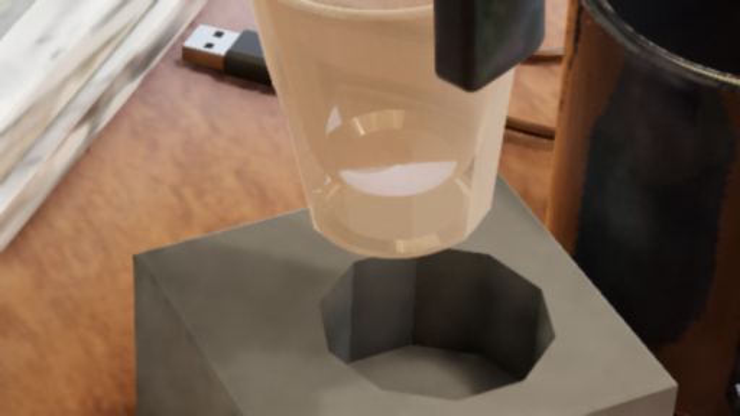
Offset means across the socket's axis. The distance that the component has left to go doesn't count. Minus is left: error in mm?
-9.0 mm

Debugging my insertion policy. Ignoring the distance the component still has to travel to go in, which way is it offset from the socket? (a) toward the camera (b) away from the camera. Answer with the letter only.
a

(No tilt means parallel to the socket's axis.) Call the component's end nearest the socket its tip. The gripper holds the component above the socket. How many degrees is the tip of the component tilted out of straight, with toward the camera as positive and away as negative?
+3°

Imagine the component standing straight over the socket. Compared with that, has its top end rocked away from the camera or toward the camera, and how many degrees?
Away from the camera, 3 degrees.

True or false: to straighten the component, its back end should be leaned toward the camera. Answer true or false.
true

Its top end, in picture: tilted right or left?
left
